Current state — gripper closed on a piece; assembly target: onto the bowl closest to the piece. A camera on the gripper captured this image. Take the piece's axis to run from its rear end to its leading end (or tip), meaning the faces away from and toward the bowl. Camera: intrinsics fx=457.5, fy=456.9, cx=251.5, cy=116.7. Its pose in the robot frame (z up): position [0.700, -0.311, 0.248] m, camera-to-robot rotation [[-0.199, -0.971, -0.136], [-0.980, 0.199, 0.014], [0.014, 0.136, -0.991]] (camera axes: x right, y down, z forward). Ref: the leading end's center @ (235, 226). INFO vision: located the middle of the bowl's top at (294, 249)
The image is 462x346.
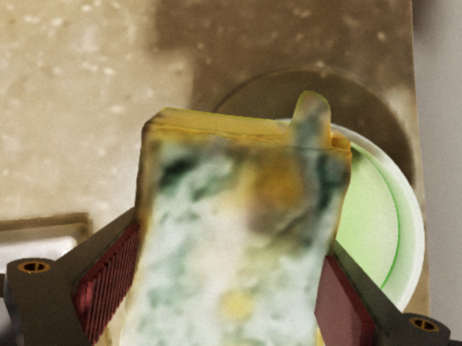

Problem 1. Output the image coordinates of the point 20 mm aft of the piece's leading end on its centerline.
(233, 246)
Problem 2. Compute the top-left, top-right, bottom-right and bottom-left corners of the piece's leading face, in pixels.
(162, 103), (339, 127), (302, 342), (137, 321)
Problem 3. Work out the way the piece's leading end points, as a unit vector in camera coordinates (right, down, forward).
[0.00, -0.13, 0.99]
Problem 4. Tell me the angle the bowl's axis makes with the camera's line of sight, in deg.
25°
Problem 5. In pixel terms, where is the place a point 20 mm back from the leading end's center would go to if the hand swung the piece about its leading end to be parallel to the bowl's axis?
(234, 246)
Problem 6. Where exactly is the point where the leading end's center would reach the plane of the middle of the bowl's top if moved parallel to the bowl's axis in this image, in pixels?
(235, 221)
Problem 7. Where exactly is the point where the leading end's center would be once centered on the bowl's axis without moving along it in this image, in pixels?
(295, 255)
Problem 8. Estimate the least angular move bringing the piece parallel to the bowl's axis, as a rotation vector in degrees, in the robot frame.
[0, 0, 0]
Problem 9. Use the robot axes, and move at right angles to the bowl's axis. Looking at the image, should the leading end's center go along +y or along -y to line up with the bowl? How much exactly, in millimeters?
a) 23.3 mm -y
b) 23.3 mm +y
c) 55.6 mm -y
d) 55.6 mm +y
a
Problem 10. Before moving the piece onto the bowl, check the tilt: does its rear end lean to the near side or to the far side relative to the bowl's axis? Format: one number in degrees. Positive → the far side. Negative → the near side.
0
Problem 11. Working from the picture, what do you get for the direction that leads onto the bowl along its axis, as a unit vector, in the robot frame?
[0.00, 0.00, -1.00]
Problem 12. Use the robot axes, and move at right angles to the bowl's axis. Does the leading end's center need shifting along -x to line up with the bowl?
yes
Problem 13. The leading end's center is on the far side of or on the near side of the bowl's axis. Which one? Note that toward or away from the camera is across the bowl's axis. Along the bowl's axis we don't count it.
near side
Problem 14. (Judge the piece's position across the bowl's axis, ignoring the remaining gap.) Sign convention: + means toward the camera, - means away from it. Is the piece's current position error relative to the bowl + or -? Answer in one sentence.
The error is +.
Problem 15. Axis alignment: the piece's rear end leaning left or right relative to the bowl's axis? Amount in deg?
left, 1°
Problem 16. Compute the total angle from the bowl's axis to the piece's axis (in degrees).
1°
